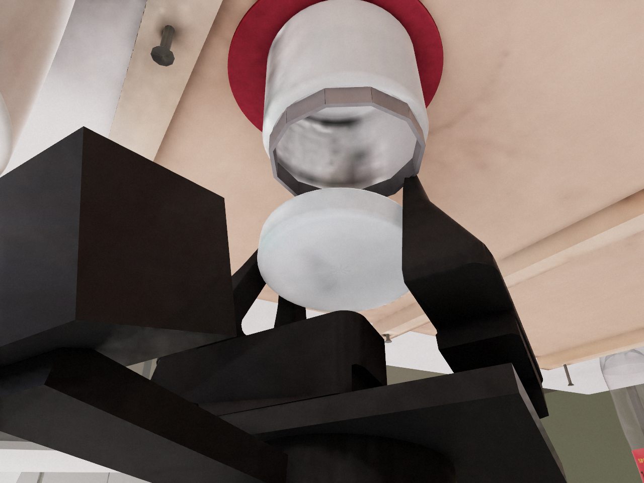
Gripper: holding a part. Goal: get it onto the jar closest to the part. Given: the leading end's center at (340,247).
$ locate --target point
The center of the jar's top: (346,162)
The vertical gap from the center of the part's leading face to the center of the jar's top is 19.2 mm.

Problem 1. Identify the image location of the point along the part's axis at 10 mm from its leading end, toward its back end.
(340,268)
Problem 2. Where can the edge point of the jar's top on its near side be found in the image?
(344,100)
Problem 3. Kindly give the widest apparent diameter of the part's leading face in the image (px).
162 px
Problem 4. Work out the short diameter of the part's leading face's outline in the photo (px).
105 px
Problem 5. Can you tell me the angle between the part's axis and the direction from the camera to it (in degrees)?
49.9 deg
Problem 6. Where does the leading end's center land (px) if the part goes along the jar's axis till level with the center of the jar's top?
(338,205)
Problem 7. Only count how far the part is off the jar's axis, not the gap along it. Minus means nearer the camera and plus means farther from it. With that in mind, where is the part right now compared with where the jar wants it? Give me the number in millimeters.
+26.0 mm
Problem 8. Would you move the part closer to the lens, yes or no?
Yes
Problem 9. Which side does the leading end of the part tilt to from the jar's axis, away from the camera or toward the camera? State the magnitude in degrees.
Away, 10.3 deg
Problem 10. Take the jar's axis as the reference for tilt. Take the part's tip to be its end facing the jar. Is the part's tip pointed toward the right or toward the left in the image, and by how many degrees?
Toward the right, 2.3°
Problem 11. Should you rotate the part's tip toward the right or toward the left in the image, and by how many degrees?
Toward the left, 2.3°
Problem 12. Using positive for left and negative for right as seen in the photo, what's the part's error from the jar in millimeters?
+4.1 mm
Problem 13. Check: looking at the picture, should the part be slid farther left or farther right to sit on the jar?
Farther right
